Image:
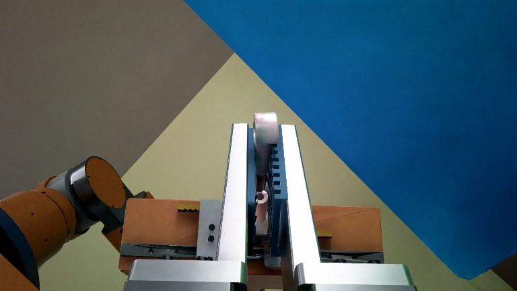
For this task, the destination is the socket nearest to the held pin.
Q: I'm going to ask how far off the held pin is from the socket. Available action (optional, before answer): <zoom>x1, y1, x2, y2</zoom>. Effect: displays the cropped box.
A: <zoom>200, 130, 300, 230</zoom>
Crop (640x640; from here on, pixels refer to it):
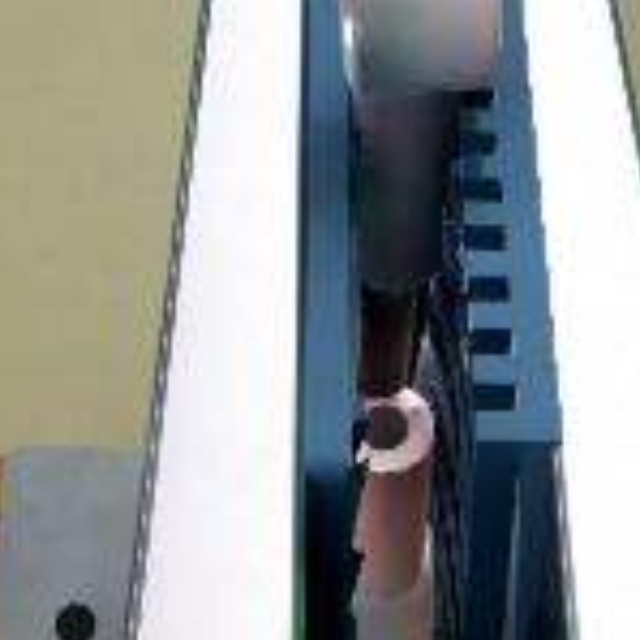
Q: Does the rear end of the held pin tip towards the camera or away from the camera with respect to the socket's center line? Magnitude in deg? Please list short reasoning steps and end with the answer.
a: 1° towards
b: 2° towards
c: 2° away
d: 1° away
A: Leading end at [379, 379]
30 mm back along its center line: [407, 83]
If it were straight, that would be at [411, 98]
The difference has a component of 14.9 px away from the camera
At about 15.72 px/mm, that's 14.9 / 15.72 = 0.9 mm
Its rear end leans asin(0.9 / 30) = 2° that way, so its leading end points towards the camera
Answer: c
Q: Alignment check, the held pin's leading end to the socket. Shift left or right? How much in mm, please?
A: 0.6 mm right
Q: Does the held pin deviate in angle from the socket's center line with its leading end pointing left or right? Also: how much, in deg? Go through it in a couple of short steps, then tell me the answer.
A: Leading end at [379, 379]
30 mm back along its center line: [407, 83]
If it were straight, that would be at [411, 98]
The difference has a component of 5.1 px left
At about 18.99 px/mm, that's 5.1 / 18.99 = 0.3 mm
Its rear end leans asin(0.3 / 30) = 1° that way, so its leading end points right
Answer: 1° right
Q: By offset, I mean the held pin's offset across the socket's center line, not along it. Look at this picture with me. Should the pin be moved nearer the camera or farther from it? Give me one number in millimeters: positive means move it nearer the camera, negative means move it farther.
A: -1.8 mm
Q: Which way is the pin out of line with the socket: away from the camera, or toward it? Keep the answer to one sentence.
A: It is out of line toward the camera.
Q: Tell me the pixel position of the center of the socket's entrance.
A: [383, 428]
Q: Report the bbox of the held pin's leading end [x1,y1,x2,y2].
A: [353, 356, 406, 402]
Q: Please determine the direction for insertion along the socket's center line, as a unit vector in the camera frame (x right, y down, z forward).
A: [-0.05, 0.56, 0.82]
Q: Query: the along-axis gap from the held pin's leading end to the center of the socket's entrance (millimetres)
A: 9.4
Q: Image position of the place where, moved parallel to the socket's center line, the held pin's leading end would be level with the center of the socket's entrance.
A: [371, 452]
